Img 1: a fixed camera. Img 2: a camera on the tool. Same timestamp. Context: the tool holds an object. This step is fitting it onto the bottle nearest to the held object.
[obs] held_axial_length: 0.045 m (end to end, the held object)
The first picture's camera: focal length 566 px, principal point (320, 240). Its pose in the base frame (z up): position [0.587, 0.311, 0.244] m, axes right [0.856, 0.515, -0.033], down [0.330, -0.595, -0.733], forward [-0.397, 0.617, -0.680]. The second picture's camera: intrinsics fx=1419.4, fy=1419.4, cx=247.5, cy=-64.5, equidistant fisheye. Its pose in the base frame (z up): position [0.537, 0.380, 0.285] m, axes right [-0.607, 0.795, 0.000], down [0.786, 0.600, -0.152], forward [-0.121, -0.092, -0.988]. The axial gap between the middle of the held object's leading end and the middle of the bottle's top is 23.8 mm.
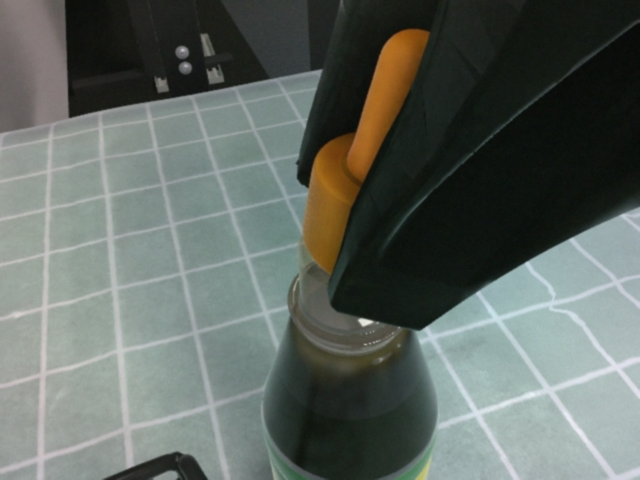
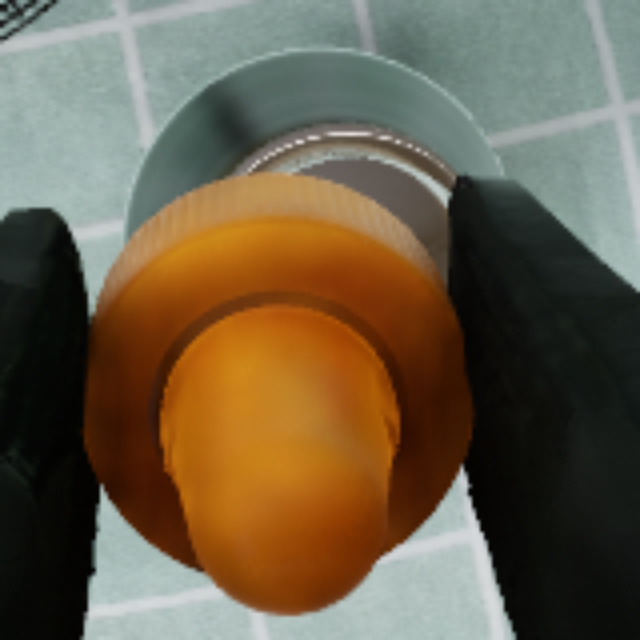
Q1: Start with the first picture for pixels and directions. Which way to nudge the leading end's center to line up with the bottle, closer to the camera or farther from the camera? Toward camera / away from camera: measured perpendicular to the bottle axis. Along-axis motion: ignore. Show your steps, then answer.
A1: Leading end at (375, 238), bottle at (350, 288)
Gap along the axis ≈ 23.8 mm
Pushed straight on, it lands at (372, 311)
Its miss has a component of 21.9 px closer to the camera
Scale that way ≈ 3.06 px/mm
Offset = 21.9 / 3.06 = 7.2 mm
=> Farther

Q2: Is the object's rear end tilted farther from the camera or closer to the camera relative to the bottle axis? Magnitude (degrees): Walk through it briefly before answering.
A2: Leading end at (375, 238)
30 mm back along its center line: (402, 113)
If it were straight, that would be at (381, 114)
The difference has a component of 2.6 px farther from the camera
At about 2.91 px/mm, that's 2.6 / 2.91 = 0.9 mm
Its rear end leans asin(0.9 / 30) = 2° that way, so its leading end points closer to the camera
=> 2° farther

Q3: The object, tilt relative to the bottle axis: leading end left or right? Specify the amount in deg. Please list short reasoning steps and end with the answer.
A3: Leading end at (375, 238)
30 mm back along its center line: (402, 113)
If it were straight, that would be at (381, 114)
The difference has a component of 21.9 px right
At about 5.65 px/mm, that's 21.9 / 5.65 = 3.9 mm
Its rear end leans asin(3.9 / 30) = 7° that way, so its leading end points left
=> 7° left

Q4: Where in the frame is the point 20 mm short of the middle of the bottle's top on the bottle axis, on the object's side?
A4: (350, 229)

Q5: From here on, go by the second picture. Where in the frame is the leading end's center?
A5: (273, 349)

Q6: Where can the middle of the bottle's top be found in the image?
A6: (346, 277)

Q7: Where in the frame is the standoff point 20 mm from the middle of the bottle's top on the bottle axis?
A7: (362, 296)

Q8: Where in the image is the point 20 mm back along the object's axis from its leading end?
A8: (279, 421)

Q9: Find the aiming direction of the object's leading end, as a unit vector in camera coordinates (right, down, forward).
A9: [-0.01, 0.02, 1.00]

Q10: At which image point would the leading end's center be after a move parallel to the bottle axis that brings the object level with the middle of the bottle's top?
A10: (269, 317)

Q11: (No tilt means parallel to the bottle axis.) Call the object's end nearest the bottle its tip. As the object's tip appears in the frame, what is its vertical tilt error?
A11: Tip tilted up

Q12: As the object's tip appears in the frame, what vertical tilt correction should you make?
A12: Tip tilted down

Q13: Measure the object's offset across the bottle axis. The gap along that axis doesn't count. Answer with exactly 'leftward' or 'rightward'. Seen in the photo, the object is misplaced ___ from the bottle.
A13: leftward

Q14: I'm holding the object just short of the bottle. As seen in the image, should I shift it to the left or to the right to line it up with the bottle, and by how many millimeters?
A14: To the right, 8.0 mm
